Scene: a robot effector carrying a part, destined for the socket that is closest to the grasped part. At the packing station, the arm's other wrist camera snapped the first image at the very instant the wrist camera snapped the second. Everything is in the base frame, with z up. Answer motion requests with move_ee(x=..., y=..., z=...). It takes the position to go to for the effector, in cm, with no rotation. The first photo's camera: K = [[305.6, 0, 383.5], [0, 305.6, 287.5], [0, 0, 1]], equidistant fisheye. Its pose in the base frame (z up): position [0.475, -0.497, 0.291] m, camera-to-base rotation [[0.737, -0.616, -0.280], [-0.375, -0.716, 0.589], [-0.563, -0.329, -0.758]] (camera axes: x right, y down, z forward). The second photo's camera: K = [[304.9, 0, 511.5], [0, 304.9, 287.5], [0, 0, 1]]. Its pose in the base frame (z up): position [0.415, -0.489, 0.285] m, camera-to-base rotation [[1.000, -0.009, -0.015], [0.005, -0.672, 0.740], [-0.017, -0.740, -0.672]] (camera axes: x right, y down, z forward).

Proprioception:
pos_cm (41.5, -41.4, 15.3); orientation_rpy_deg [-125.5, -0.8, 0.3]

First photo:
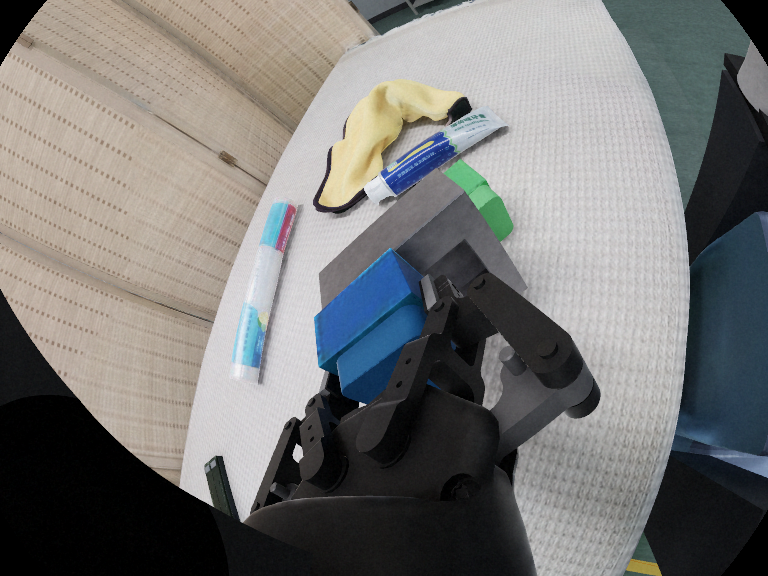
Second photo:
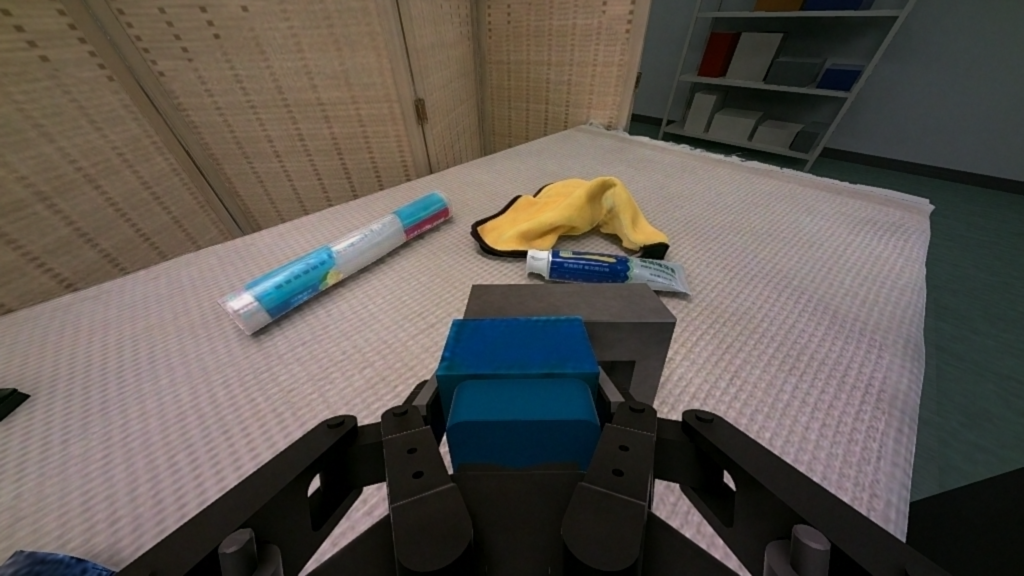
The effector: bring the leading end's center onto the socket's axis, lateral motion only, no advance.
move_ee(x=44.7, y=-42.2, z=12.2)
